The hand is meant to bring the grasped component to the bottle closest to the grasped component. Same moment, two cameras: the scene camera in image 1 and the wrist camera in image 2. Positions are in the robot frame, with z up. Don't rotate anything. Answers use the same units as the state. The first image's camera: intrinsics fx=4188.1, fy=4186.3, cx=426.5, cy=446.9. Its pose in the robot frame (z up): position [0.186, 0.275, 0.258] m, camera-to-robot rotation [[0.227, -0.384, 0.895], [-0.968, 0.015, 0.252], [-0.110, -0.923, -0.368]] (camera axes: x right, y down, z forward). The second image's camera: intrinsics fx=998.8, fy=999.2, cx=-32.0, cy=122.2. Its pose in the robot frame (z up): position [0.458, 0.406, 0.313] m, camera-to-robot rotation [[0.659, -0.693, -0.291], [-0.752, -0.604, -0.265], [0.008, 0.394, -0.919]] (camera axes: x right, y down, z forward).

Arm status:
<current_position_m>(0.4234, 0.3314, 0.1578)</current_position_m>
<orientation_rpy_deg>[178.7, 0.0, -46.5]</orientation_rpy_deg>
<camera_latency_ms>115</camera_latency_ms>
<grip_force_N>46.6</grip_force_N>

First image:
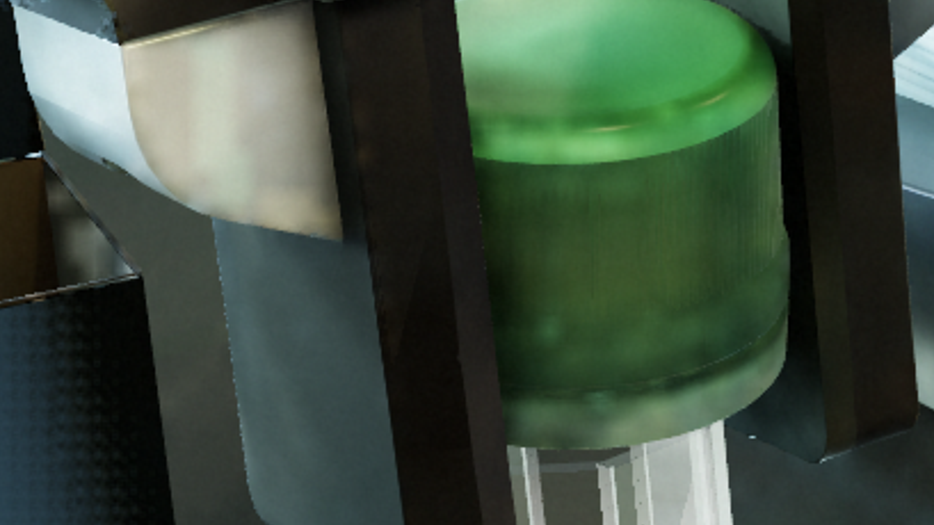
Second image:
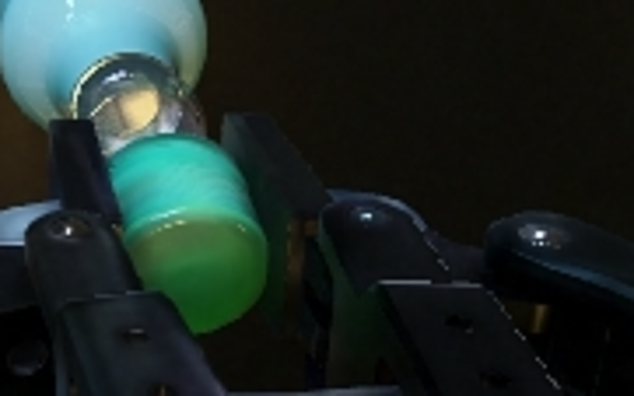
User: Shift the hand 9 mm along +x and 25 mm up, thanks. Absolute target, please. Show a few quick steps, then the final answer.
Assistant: Now at (0.4234, 0.3314, 0.1578)
Move by (0.0090, 0.0000, 0.0250)
x: 0.4234 + 0.0090 = 0.4324
y: 0.3314 + 0.0000 = 0.3314
z: 0.1578 + 0.0250 = 0.1828
Answer: (0.4324, 0.3314, 0.1828)
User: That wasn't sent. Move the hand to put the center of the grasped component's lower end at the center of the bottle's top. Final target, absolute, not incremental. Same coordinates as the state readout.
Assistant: (0.4240, 0.3331, 0.1537)
